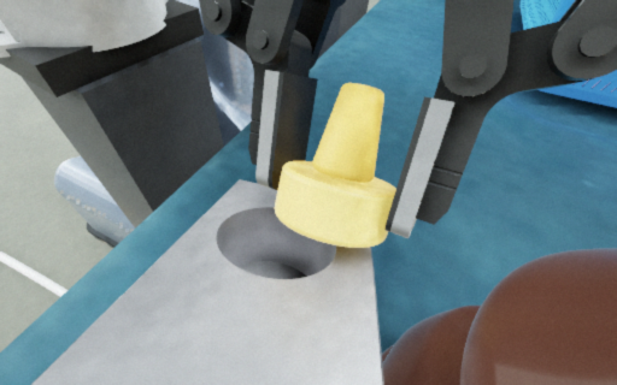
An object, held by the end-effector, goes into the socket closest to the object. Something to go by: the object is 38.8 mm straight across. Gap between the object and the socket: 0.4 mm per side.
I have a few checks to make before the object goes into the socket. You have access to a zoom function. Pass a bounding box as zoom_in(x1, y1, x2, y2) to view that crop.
zoom_in(100, 0, 480, 380)
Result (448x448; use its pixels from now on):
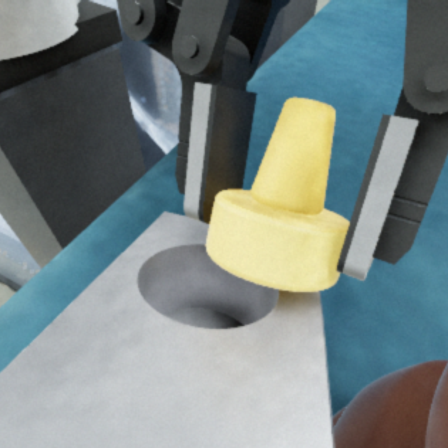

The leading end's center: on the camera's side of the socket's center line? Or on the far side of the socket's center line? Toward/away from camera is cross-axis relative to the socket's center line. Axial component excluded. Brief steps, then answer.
Leading end at [270, 262], socket at [210, 279]
Gap along the axis ≈ 6.0 mm
Pushed straight in, it lands at [266, 279]
Its miss has a component of 11.2 px away from the camera
Scale that way ≈ 1.93 px/mm
Offset = 11.2 / 1.93 = 5.8 mm
=> Far side

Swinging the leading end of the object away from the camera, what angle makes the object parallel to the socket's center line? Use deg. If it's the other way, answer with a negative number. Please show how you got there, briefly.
If it were straight, the object would be seen about 60° from end-on
It's seen about 71° from end-on
Its rear end leans 71 - 60 = 11° away from the camera, so its leading end points towards the camera
=> 11

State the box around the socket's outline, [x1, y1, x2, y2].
[137, 244, 278, 328]

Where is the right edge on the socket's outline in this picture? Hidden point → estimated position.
[279, 293]

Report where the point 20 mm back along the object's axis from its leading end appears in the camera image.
[287, 196]

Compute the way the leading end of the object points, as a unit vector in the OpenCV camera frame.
[-0.22, 0.94, 0.25]

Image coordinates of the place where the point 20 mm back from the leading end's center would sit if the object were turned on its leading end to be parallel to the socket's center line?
[286, 198]

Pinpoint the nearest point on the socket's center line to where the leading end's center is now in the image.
[213, 261]

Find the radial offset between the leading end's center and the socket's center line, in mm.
17.0
